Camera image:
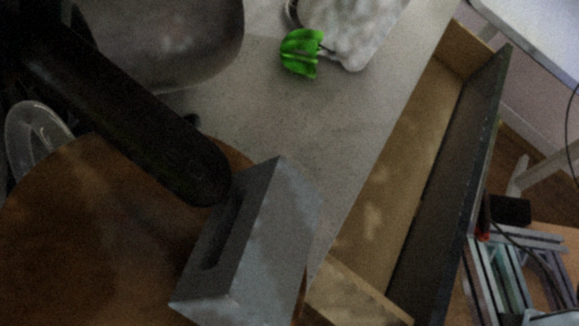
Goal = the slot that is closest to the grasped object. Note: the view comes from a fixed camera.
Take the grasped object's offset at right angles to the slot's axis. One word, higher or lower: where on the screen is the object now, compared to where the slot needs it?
higher
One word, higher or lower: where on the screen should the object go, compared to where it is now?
lower
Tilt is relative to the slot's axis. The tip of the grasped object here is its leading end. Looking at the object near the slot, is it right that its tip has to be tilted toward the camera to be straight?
No
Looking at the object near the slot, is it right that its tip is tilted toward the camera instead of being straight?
Yes
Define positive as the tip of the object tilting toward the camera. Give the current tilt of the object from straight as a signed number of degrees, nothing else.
3
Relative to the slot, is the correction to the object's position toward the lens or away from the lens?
Toward the lens
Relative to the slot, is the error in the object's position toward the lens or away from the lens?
Away from the lens
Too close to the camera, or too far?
Too far.
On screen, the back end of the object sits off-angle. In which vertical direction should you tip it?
Up
